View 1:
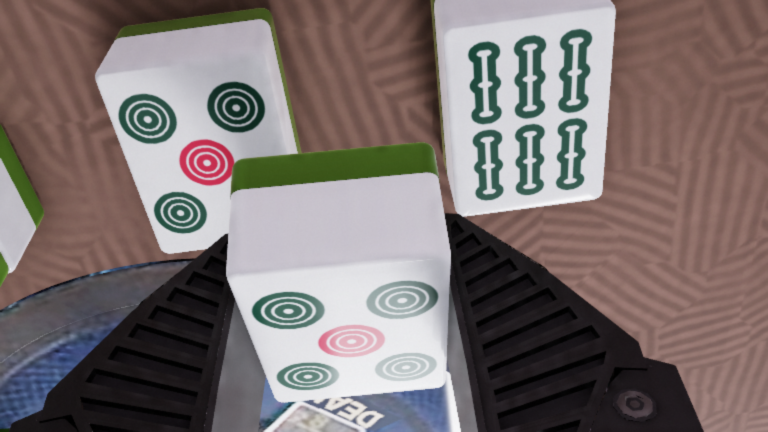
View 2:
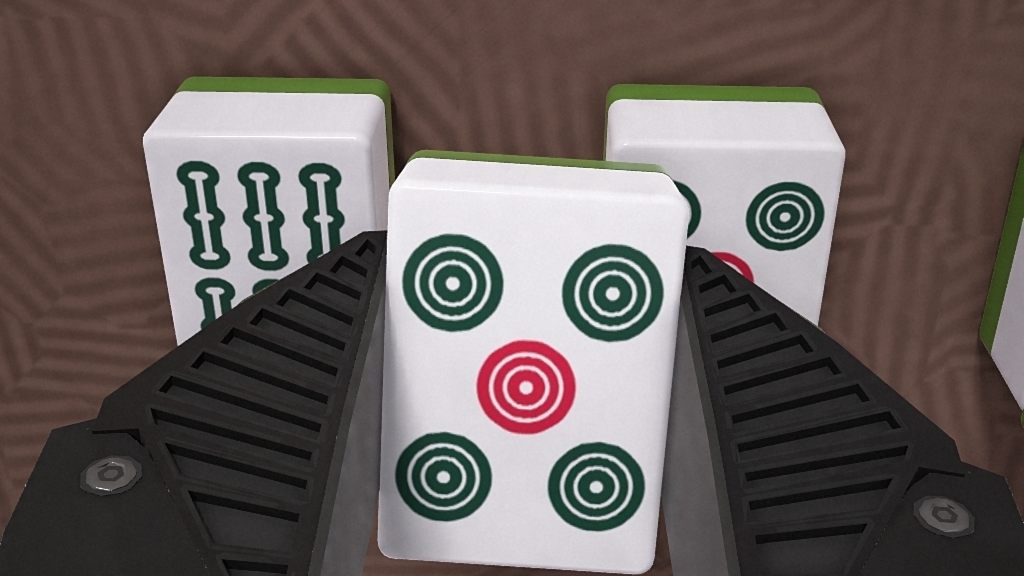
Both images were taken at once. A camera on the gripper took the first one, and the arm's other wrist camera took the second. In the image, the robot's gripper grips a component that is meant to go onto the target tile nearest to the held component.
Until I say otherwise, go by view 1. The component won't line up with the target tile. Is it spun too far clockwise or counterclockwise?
It's spun 3° too far clockwise.

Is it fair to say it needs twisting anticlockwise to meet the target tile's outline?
Yes

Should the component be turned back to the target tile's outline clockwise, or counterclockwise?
counterclockwise

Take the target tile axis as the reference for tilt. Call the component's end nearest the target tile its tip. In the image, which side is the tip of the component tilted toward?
Left

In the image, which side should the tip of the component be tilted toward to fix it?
Right

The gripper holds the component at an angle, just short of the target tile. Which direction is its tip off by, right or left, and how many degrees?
Left, 4 degrees

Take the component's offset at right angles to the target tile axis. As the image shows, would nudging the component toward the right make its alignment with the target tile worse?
Yes

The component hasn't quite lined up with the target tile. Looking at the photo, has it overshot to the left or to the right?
It has overshot to the right.

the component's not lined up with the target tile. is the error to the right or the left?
to the right

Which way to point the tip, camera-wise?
Away from the camera.

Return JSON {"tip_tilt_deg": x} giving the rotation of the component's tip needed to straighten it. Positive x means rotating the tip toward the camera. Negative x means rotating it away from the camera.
{"tip_tilt_deg": -15}

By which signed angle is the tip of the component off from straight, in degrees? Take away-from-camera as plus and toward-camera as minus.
-15°
